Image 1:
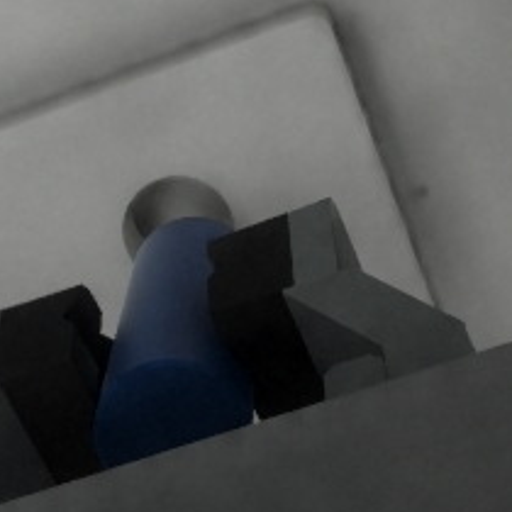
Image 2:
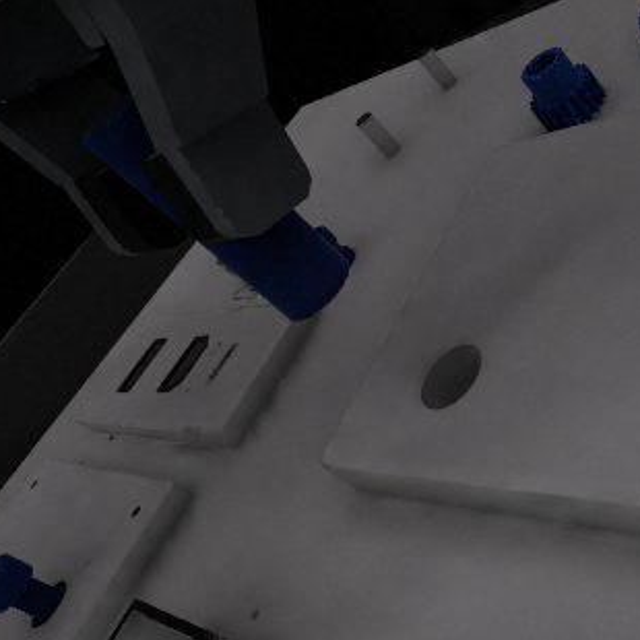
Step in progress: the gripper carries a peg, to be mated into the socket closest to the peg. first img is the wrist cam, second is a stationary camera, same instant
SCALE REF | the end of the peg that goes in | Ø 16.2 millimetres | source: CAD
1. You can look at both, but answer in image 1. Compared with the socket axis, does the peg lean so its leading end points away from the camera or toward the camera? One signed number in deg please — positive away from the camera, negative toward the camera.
-1

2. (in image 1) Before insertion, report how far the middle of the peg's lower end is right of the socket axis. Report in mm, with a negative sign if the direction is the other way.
3.4

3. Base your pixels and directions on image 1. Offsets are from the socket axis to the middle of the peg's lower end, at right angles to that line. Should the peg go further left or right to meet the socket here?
left

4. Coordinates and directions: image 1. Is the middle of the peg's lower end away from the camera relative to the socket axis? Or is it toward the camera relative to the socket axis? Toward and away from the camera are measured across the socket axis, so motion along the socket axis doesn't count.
Toward
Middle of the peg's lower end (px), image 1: (195, 275)
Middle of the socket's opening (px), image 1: (178, 231)
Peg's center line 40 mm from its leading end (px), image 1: (176, 398)
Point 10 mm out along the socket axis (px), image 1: (174, 250)
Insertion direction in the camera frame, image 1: [0.05, -0.26, 0.96]
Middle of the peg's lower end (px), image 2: (319, 290)
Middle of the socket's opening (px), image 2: (450, 375)
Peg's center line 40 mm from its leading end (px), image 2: (163, 148)
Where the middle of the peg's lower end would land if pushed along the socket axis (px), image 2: (429, 385)
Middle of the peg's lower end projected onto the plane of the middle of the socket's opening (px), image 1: (206, 203)

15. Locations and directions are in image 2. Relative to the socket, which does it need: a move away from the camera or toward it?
toward

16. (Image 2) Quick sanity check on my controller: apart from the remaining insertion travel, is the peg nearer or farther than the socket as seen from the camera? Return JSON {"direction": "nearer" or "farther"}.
{"direction": "farther"}

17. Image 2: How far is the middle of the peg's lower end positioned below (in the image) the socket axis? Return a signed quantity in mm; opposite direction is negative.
4.6

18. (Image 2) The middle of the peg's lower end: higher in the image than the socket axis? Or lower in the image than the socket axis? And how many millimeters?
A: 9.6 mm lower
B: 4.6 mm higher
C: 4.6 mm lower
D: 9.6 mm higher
C
